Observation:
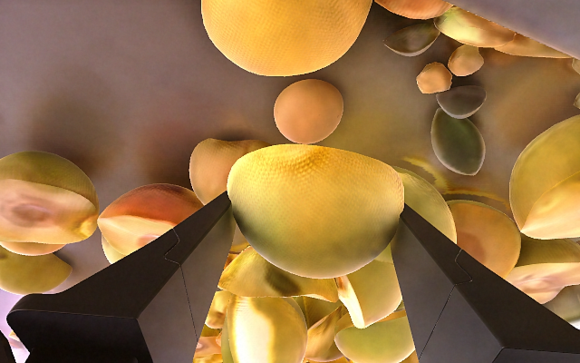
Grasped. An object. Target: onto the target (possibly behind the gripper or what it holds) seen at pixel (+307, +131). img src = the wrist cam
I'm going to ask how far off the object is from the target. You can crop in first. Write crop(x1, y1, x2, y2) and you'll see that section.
crop(160, 30, 460, 330)
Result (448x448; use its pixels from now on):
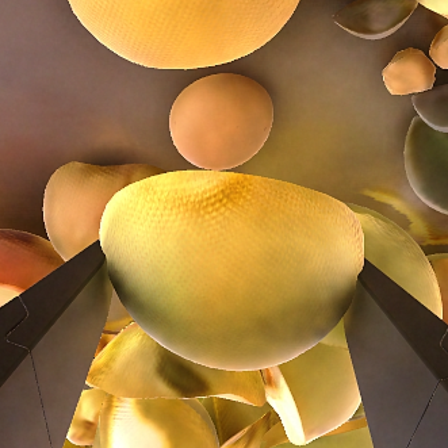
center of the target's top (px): [219, 151]
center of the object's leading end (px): [228, 240]
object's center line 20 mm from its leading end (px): [225, 313]
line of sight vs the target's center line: 45°
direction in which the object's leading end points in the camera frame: [0.07, -0.83, 0.55]
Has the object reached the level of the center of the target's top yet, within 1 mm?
no
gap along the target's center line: 33.3 mm
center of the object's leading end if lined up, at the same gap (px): [215, 246]
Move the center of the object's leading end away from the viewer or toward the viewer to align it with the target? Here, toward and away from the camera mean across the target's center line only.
away
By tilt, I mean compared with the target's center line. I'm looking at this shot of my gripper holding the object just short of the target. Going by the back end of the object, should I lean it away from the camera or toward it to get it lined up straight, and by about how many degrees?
Toward the camera, 4°
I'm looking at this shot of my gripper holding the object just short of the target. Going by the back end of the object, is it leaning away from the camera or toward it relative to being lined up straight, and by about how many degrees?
Away from the camera, 4°
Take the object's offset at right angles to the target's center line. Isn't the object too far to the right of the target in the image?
Yes
